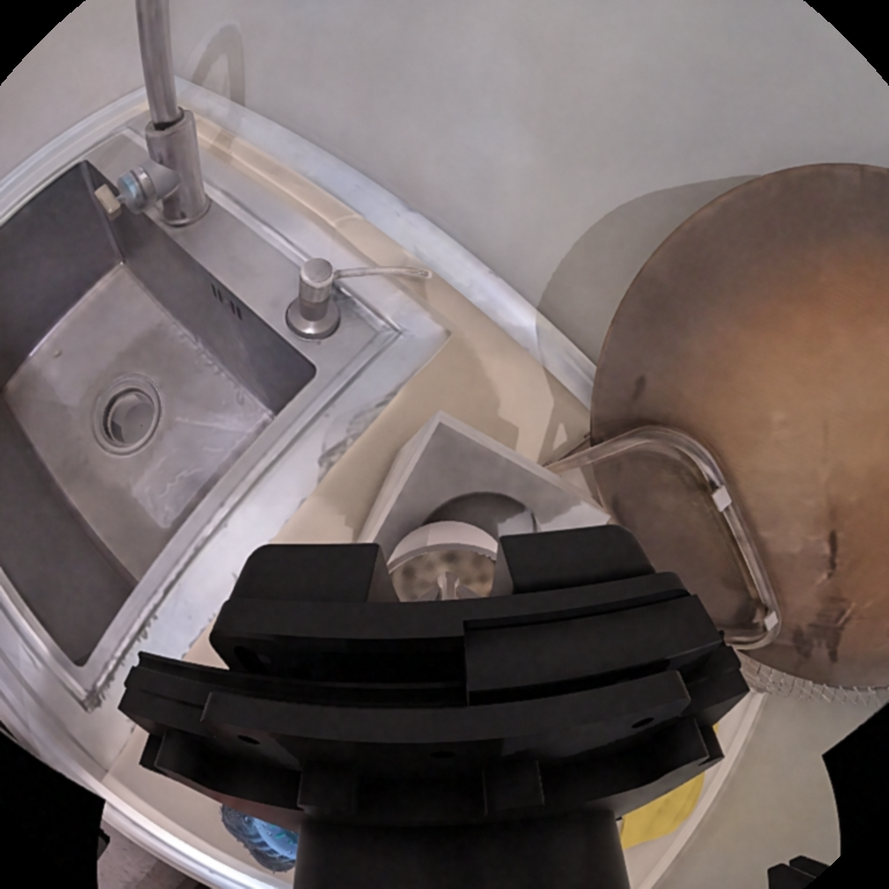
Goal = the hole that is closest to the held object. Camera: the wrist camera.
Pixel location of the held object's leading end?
(448, 575)
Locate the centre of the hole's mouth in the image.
(480, 553)
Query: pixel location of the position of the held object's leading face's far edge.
(454, 622)
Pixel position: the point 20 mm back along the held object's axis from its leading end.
(449, 598)
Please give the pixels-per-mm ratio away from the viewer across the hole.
1.9
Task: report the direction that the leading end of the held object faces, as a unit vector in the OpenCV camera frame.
[-0.02, -0.19, 0.98]
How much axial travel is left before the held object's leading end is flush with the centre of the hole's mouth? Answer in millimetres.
2.2 mm
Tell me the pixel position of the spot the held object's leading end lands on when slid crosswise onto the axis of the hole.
(480, 556)
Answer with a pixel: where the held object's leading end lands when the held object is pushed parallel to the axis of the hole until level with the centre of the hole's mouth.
(448, 573)
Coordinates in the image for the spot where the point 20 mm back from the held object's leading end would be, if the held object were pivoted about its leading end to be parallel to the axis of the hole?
(449, 600)
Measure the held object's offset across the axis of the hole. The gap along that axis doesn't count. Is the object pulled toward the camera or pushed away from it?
pushed
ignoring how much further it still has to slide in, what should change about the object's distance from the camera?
make it closer
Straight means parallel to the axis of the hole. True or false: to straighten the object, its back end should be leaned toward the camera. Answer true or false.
false
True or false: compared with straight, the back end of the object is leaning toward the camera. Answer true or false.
true
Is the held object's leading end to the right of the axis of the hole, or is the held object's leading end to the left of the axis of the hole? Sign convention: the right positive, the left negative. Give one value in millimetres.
-16.0
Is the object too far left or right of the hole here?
left
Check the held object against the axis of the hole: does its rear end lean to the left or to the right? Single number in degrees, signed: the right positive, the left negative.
0
